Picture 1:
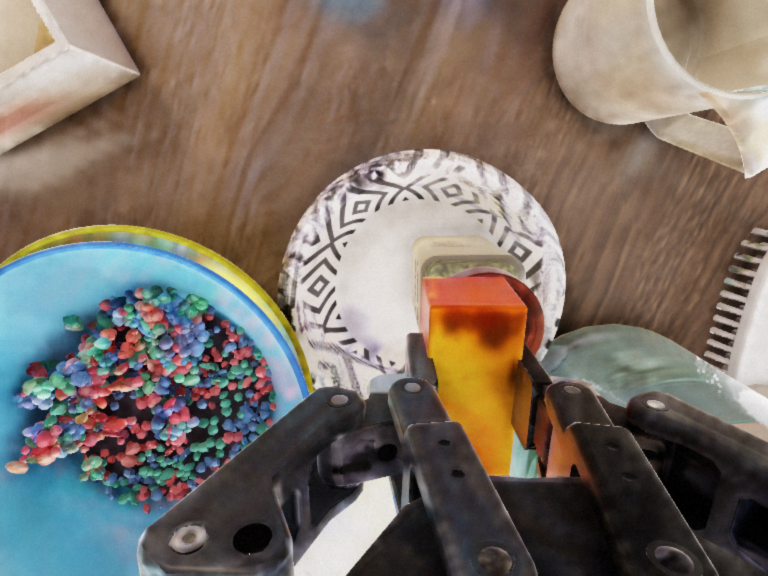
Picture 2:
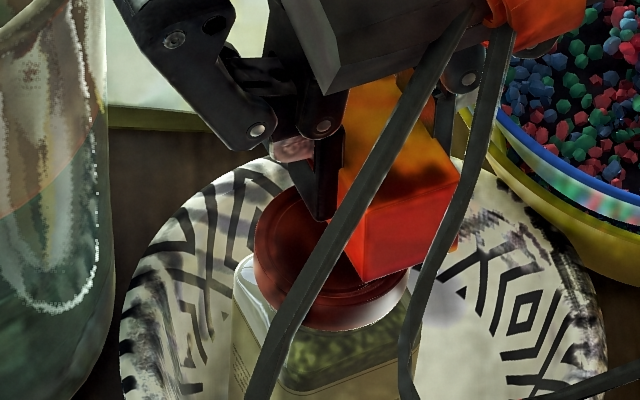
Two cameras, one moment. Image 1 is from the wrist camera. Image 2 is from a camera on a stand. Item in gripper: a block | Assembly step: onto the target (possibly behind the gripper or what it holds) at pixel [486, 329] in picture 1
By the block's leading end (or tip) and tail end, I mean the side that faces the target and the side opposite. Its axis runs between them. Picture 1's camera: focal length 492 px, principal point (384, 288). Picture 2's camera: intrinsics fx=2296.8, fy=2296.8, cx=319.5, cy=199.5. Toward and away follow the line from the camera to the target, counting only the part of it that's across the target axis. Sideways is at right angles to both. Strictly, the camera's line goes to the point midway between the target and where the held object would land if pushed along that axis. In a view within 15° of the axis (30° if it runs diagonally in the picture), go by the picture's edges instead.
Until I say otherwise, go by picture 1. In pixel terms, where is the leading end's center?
(458, 354)

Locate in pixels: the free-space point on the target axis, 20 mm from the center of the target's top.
(498, 348)

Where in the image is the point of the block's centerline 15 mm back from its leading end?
(465, 374)

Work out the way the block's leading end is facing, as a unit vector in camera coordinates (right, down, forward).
[-0.01, -0.32, 0.95]

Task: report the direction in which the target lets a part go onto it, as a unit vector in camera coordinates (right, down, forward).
[0.00, -0.23, 0.97]

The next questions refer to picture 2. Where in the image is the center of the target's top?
(333, 240)

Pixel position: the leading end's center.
(363, 191)

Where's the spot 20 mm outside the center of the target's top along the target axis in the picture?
(338, 197)

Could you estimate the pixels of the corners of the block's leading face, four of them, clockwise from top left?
(272, 134), (364, 103), (458, 251), (363, 285)

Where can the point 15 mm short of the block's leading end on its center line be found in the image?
(365, 155)

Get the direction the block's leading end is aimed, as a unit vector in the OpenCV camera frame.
[-0.01, 0.65, 0.76]

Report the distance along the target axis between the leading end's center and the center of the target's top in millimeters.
8.2 mm

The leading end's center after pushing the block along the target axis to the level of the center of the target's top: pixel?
(361, 208)

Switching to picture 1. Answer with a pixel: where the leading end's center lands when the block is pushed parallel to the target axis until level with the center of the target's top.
(455, 346)

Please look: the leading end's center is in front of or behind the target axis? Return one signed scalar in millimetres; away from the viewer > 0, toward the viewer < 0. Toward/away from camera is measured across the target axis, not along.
0.4

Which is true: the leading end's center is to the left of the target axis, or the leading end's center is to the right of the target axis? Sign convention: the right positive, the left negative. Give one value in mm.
-13.5

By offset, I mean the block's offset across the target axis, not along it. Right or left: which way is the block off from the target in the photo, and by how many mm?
Left, 13.5 mm

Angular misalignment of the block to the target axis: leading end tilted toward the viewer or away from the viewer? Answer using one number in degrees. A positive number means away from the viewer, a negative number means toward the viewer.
-5

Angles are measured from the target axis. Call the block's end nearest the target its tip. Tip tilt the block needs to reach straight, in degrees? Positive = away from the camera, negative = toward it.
+5°

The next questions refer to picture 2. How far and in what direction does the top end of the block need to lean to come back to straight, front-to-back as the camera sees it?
4° toward the camera

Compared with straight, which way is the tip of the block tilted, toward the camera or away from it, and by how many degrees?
Toward the camera, 4°
